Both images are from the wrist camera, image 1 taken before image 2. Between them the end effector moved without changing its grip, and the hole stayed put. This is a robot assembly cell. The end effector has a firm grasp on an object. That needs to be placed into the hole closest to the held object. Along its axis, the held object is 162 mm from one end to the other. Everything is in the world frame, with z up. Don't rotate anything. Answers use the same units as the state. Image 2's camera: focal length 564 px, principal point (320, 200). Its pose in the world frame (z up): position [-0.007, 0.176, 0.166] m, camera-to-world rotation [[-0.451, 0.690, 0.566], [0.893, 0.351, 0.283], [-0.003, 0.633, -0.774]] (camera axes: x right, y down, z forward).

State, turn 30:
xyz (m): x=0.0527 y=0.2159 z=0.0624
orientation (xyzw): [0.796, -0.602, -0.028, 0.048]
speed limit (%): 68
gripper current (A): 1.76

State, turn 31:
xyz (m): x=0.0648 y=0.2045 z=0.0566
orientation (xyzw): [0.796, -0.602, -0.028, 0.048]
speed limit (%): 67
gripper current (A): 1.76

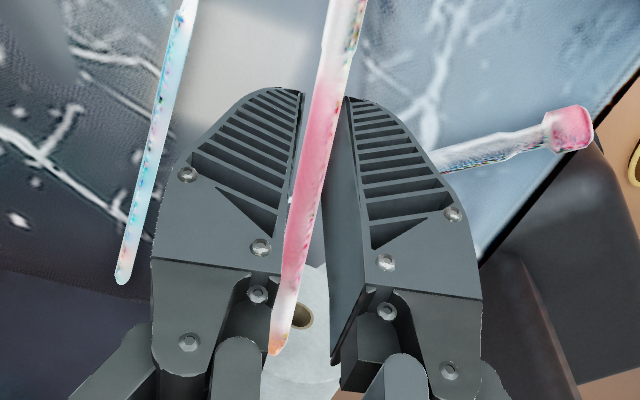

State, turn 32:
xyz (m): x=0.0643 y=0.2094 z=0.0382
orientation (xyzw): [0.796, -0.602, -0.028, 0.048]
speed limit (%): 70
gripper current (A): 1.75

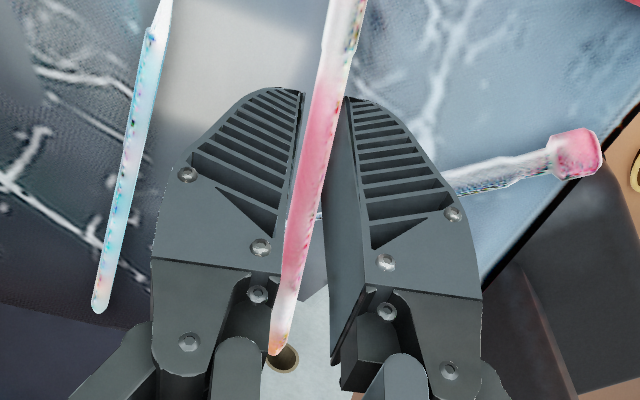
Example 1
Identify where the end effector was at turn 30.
x=0.0527 y=0.2159 z=0.0624
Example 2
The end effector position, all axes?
x=0.0643 y=0.2094 z=0.0382
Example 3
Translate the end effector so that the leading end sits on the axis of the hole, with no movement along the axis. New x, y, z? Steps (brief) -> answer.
Now at x=0.0643 y=0.2094 z=0.0382
Move by x=-0.0004 y=0.0043 z=-0.0022
x: 0.0643 - 0.0004 = 0.0639
y: 0.2094 + 0.0043 = 0.2137
z: 0.0382 - 0.0022 = 0.0360
=> x=0.0639 y=0.2137 z=0.0360
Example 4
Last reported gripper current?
1.75 A
